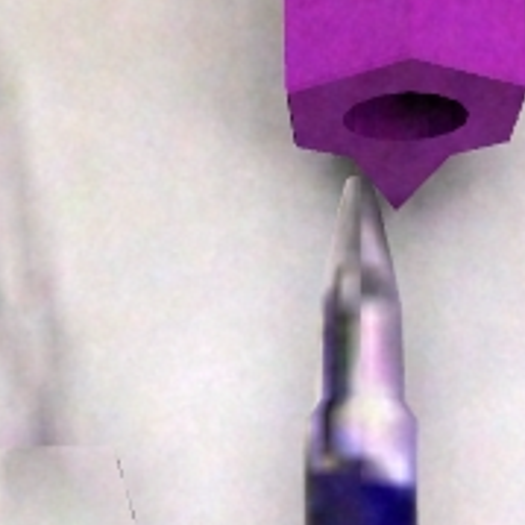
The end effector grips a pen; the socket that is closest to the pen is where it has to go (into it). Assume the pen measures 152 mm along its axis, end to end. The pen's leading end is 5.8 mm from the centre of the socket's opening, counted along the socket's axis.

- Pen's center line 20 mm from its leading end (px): (361, 363)

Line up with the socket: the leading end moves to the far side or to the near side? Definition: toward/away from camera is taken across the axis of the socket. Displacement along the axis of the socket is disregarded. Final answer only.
Near side

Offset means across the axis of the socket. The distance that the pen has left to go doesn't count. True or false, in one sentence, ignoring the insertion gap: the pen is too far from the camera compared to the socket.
True, it is too far from the camera.
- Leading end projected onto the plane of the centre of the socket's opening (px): (358, 127)
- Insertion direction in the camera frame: [-0.02, -1.00, 0.06]
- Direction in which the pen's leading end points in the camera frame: [-0.01, -1.00, 0.08]
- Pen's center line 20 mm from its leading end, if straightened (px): (363, 363)
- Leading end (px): (359, 180)
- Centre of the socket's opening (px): (405, 119)
